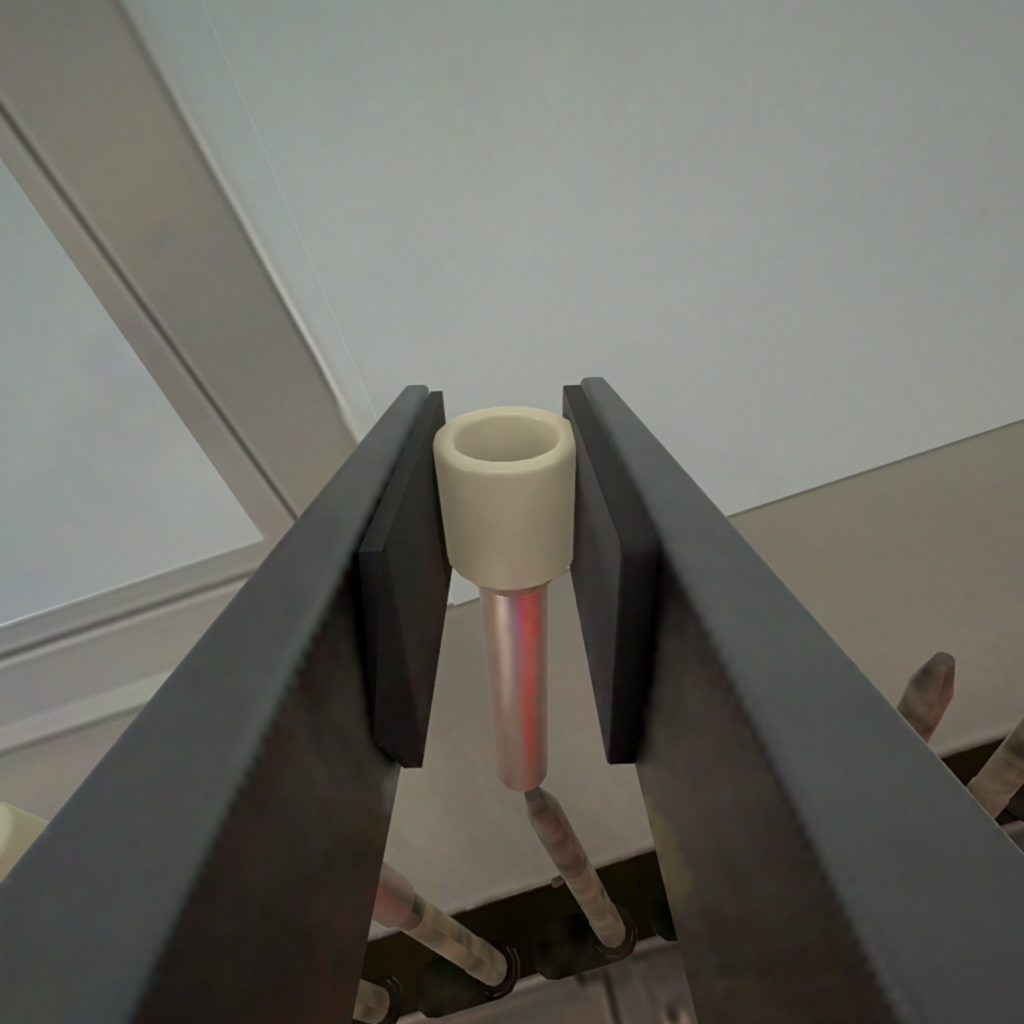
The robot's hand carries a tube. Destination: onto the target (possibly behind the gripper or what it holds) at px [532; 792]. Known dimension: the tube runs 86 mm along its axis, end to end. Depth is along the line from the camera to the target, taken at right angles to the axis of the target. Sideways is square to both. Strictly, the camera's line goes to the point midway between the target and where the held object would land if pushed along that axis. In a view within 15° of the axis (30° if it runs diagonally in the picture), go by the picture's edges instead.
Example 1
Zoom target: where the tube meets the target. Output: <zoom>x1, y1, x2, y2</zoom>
<zoom>440, 670, 590, 820</zoom>
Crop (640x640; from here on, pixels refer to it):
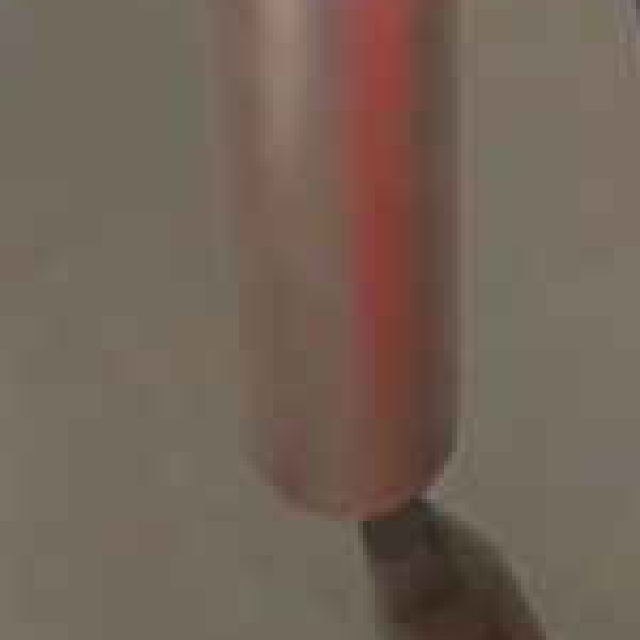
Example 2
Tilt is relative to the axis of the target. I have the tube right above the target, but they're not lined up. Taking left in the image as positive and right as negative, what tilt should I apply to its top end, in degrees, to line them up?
14°
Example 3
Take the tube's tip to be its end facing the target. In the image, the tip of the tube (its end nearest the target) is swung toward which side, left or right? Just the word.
left
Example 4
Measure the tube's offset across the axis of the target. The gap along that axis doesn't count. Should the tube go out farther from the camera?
No
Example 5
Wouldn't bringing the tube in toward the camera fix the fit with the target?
Yes
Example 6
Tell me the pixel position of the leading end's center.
[349, 411]
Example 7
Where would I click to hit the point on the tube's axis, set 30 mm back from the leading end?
[333, 63]
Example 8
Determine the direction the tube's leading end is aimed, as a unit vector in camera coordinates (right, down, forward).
[0.04, 0.83, 0.56]
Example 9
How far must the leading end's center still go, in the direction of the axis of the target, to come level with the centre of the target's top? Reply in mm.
5.6 mm
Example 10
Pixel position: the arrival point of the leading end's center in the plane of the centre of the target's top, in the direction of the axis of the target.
[373, 453]
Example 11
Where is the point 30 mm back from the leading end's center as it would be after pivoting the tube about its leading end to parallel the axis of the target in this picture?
[198, 140]
